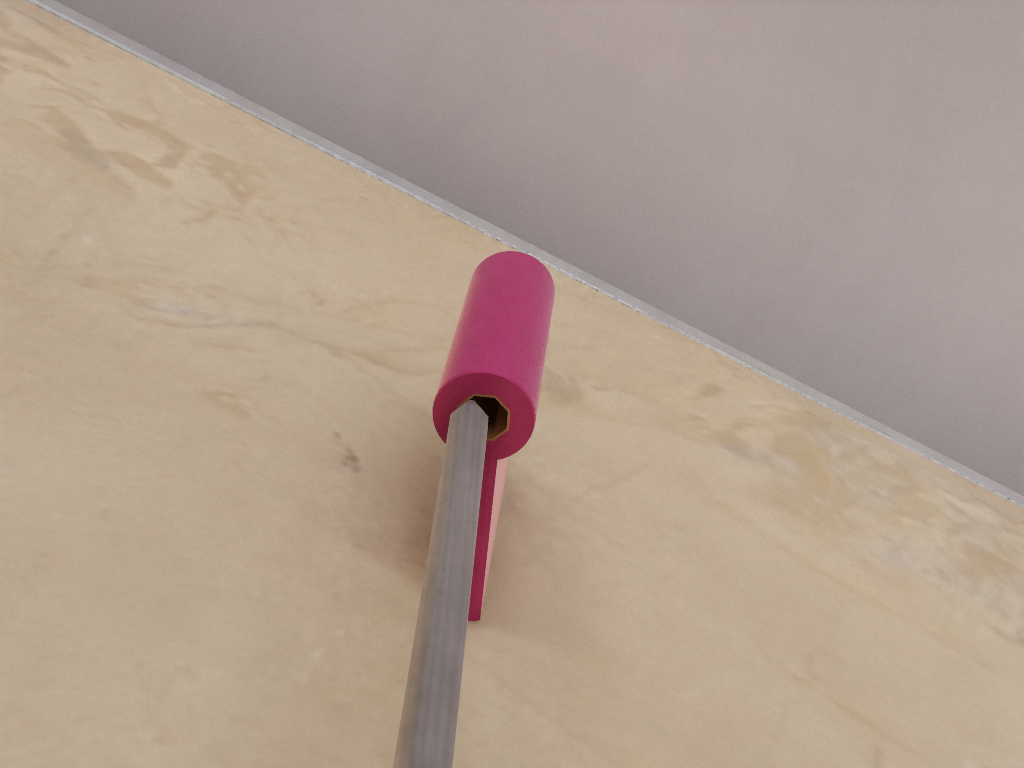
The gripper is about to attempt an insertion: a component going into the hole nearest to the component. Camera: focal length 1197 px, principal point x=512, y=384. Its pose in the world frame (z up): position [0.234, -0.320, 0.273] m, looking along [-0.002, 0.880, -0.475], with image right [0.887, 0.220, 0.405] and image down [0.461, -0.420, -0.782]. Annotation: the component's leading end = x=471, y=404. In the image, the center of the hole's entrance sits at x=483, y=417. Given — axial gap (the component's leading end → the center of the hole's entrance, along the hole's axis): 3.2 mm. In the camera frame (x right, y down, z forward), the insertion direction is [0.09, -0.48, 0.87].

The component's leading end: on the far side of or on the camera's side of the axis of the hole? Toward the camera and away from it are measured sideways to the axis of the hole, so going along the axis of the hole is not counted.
camera's side

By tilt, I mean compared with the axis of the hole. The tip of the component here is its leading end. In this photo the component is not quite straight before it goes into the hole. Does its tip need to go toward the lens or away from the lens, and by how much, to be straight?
Toward the lens, 2°

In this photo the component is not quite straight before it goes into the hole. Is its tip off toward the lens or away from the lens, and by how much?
Away from the lens, 2°

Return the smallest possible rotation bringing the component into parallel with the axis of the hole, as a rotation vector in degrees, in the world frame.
[3, 0, -3]

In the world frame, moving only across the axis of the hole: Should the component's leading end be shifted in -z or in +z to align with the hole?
-z

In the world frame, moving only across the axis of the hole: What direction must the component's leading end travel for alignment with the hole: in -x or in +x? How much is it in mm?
+x, 3.1 mm

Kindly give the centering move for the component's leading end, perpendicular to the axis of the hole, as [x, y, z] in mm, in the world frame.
[3.1, 0.4, -3.4]

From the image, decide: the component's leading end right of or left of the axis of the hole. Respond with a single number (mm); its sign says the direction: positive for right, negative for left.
-2.4

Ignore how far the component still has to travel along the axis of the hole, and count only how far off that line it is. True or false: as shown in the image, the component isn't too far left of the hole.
False
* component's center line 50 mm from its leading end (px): x=446, y=592
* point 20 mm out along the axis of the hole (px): x=468, y=483
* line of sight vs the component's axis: 29°
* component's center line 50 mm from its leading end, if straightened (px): x=422, y=599
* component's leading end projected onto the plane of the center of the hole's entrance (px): x=473, y=394
